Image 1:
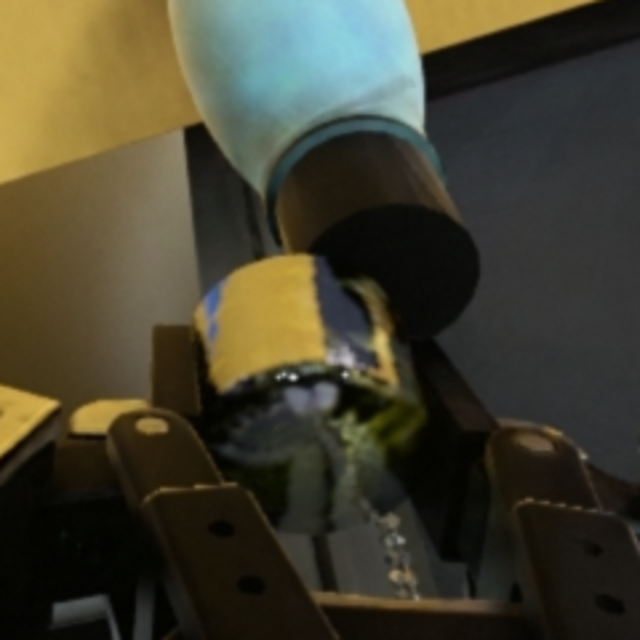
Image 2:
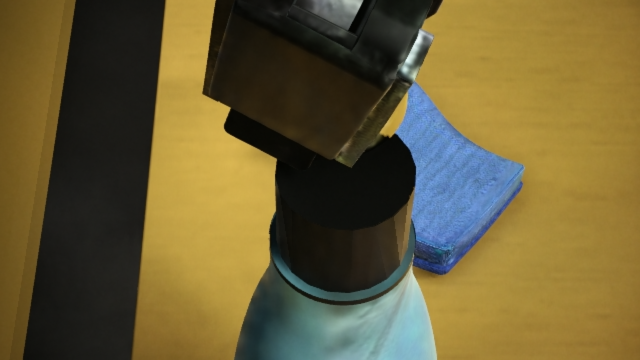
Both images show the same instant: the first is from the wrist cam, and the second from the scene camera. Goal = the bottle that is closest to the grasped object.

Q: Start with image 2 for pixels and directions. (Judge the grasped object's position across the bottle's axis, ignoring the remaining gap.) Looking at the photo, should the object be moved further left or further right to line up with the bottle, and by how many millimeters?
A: Further right, 5 mm
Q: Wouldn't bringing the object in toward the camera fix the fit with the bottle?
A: Yes
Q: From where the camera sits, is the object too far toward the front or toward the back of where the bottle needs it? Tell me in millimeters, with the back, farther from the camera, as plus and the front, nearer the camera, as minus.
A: +19 mm
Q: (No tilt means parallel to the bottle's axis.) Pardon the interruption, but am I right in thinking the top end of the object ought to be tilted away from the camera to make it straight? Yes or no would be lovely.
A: No
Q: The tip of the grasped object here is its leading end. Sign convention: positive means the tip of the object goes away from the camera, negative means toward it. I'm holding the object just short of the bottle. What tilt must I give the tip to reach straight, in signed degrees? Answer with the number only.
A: 4
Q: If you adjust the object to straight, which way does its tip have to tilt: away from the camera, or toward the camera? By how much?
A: Away from the camera, 4 degrees
